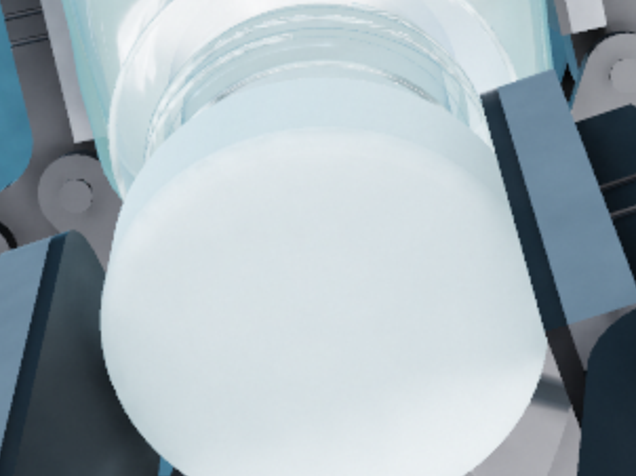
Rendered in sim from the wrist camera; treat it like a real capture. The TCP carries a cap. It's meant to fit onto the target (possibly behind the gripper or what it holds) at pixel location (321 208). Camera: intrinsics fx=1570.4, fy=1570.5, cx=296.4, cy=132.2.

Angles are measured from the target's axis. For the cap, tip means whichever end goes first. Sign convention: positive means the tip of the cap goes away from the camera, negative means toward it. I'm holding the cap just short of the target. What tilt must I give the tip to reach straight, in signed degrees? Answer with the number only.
-4
